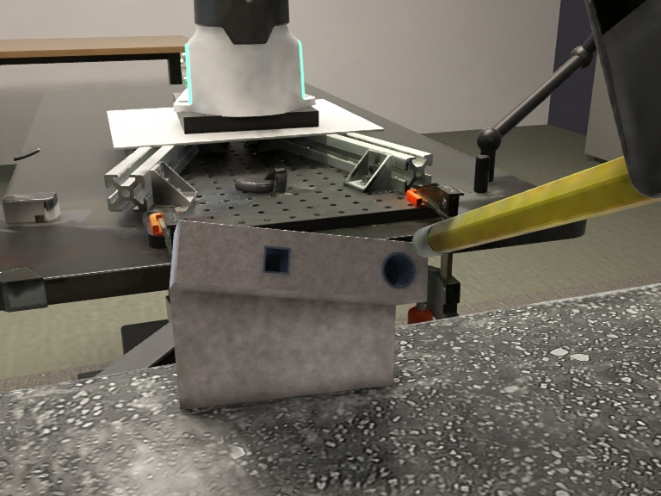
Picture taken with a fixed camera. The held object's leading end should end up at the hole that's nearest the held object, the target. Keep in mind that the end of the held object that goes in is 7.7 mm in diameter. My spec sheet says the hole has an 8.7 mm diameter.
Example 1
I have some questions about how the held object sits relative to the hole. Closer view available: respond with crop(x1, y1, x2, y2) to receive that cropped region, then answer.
crop(350, 170, 500, 320)
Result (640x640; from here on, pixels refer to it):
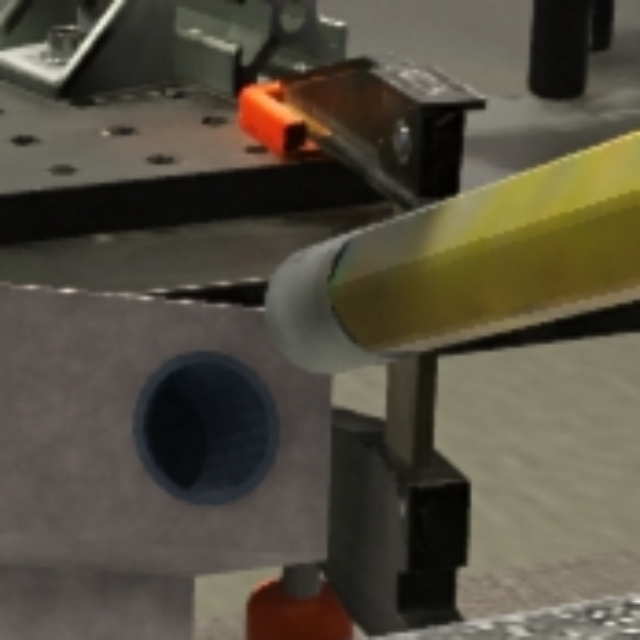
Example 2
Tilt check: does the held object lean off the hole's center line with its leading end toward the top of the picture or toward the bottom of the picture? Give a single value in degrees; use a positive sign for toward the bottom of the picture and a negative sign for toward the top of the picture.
-1
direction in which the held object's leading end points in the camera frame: [-0.24, 0.10, 0.97]
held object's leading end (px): (311, 313)
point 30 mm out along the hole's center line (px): (400, 377)
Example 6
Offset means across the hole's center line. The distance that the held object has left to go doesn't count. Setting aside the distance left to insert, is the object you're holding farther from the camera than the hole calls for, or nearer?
Farther
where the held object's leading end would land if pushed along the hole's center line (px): (215, 345)
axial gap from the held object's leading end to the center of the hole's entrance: 16.1 mm
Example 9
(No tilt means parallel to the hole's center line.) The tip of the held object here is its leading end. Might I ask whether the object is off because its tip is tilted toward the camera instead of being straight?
No
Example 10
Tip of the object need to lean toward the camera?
Yes
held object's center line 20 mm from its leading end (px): (447, 272)
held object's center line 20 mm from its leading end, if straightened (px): (457, 264)
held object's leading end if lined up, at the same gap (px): (303, 403)
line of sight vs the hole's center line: 22 degrees
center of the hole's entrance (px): (206, 428)
